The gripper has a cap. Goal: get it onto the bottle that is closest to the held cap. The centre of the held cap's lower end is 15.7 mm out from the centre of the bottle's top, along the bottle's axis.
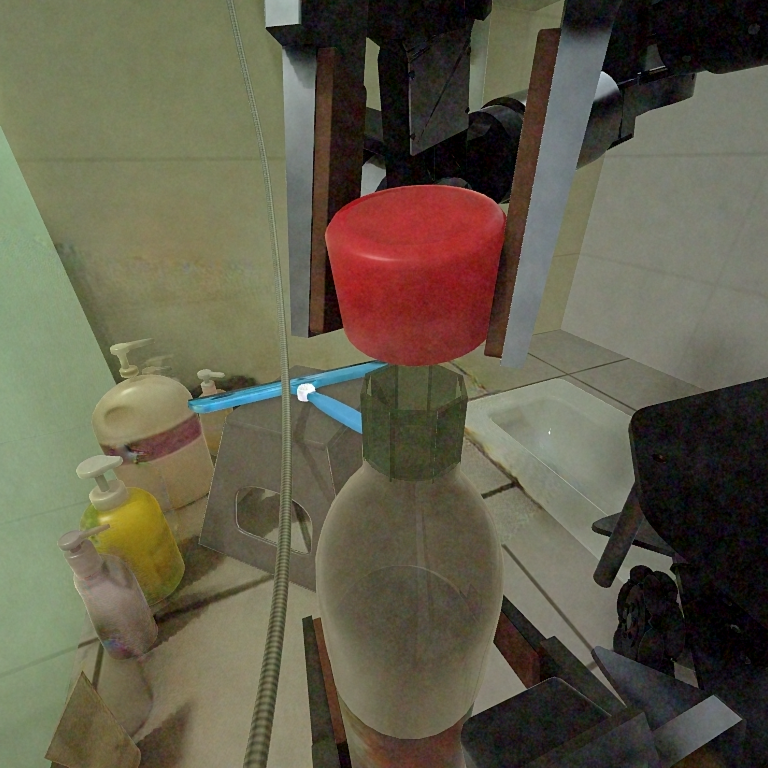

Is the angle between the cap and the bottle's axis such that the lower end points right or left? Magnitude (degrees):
Right, 3 degrees
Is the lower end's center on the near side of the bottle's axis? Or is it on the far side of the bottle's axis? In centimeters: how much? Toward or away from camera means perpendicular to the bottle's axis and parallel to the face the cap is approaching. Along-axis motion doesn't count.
Near side, 0.1 cm
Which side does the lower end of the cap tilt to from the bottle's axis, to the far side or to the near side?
Far side
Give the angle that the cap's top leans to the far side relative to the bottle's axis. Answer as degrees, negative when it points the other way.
-17
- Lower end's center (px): (417, 321)
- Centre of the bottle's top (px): (413, 383)
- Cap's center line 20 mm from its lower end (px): (414, 229)
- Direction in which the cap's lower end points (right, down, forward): [0.09, 0.69, 0.72]
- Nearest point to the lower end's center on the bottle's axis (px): (416, 320)
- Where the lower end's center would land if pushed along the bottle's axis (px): (414, 385)
